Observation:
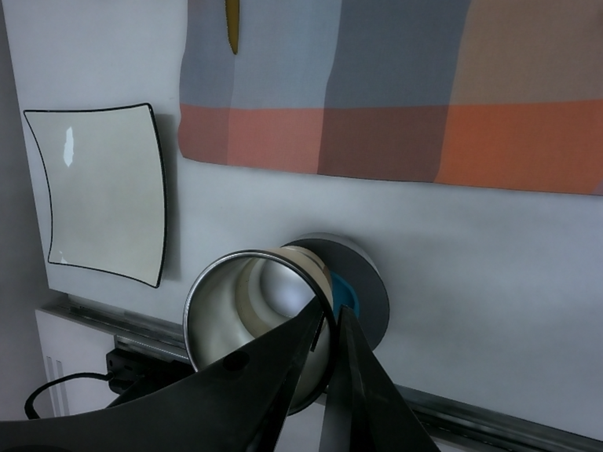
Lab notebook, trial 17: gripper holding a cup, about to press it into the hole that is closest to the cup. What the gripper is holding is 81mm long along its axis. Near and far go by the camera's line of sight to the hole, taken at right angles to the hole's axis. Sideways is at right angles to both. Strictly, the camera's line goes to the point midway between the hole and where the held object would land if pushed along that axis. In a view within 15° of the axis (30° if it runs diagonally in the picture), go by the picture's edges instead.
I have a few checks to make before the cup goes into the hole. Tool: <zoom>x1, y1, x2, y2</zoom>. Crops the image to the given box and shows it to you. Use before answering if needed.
<zoom>160, 190, 390, 420</zoom>
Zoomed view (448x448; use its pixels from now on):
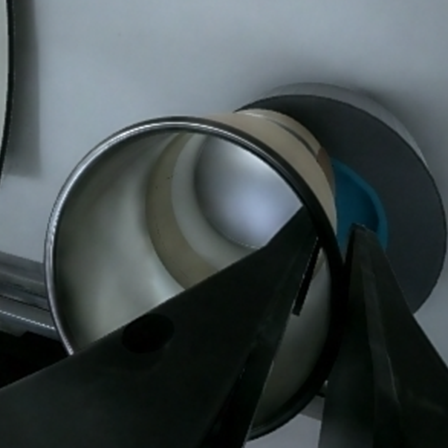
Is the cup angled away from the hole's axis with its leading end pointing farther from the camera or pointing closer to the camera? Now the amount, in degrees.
Farther, 8°
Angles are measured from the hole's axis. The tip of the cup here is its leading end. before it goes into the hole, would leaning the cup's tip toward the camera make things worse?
no
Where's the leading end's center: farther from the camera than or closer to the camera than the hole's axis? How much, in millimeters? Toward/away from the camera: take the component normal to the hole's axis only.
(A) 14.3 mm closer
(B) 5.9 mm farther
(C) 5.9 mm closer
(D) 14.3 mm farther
A
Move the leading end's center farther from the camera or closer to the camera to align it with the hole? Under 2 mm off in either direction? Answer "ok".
Farther
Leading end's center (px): (260, 180)
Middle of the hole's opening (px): (302, 225)
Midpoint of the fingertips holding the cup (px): (342, 213)
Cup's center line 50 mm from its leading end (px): (223, 226)
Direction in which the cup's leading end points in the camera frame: [0.20, 0.01, 0.98]
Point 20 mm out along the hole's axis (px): (295, 251)
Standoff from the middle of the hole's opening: 5.3 mm
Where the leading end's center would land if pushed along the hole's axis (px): (263, 175)
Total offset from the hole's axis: 30.3 mm
